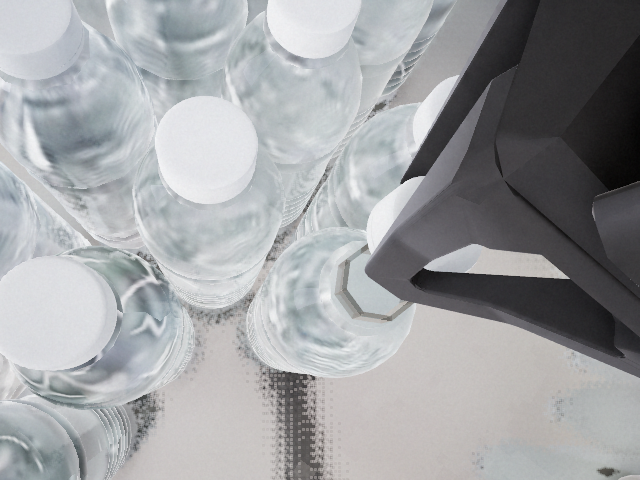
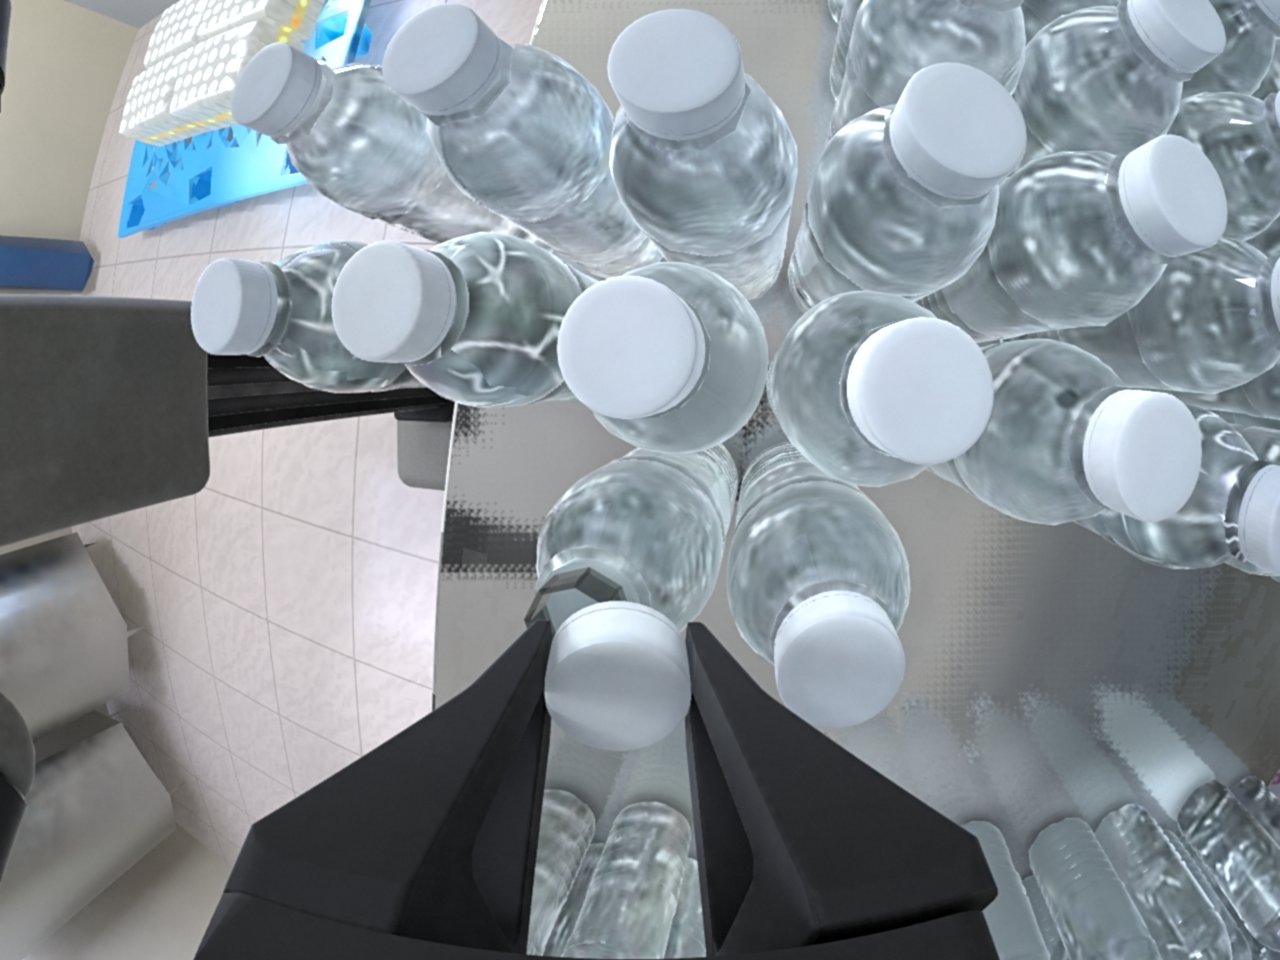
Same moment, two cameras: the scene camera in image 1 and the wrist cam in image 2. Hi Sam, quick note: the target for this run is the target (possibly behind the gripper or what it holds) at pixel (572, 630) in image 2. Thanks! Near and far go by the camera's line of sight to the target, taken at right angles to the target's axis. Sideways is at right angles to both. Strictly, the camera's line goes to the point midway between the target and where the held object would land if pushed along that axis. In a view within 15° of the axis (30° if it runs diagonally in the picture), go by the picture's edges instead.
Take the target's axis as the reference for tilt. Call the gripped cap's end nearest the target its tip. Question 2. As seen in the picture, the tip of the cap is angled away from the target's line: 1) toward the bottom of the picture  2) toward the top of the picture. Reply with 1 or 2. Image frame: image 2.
2
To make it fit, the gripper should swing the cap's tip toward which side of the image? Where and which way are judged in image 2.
Right
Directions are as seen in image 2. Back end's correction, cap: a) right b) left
b
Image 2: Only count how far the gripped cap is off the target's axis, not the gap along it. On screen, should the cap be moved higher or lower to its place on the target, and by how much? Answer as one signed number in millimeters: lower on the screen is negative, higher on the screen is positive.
+2 mm
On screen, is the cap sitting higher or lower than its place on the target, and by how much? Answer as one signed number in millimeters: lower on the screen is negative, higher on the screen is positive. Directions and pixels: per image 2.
-2 mm
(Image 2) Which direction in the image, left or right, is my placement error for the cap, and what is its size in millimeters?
Right, 12 mm
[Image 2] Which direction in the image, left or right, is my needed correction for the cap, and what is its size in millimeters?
Left, 12 mm
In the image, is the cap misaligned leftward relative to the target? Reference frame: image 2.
No
